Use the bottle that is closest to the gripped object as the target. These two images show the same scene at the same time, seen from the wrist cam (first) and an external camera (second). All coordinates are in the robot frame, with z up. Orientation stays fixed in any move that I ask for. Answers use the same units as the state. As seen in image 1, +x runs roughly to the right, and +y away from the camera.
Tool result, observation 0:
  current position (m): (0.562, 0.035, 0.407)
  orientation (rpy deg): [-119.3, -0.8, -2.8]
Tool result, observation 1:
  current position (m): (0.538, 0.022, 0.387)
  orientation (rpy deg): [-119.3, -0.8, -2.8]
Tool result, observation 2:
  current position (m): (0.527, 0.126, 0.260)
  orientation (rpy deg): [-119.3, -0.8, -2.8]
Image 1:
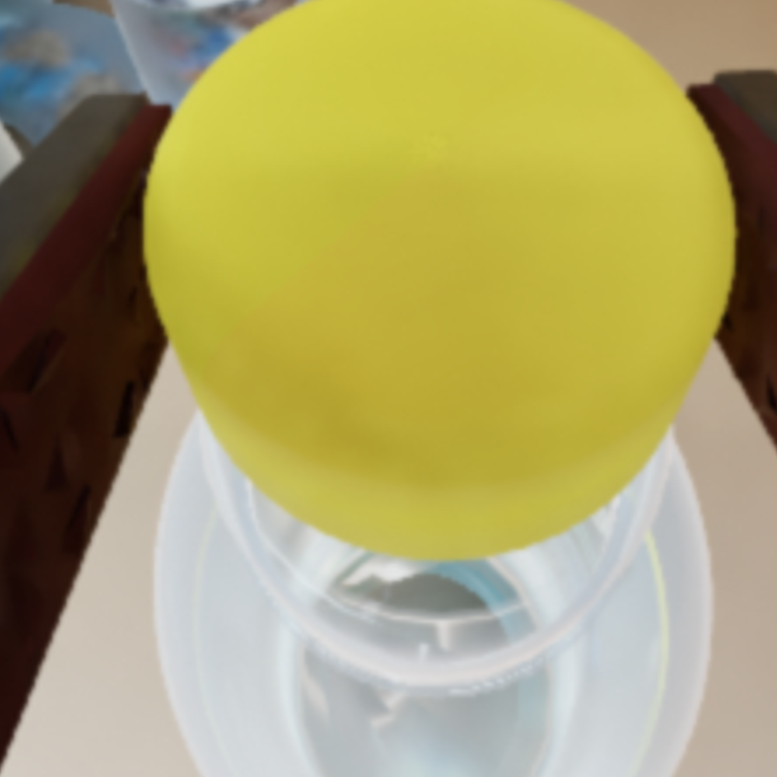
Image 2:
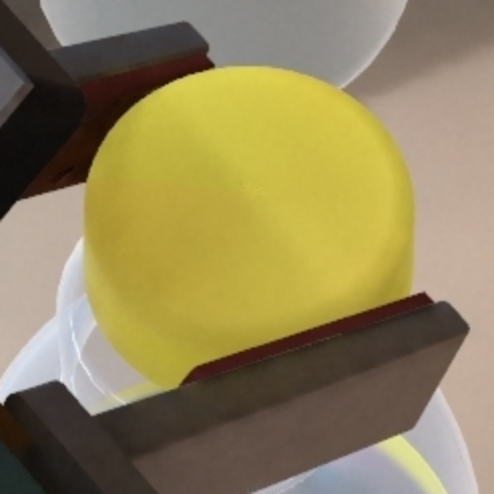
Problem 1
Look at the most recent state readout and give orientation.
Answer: [-119.3, -0.8, -2.8]
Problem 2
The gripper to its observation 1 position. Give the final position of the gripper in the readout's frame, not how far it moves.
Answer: (0.538, 0.022, 0.387)
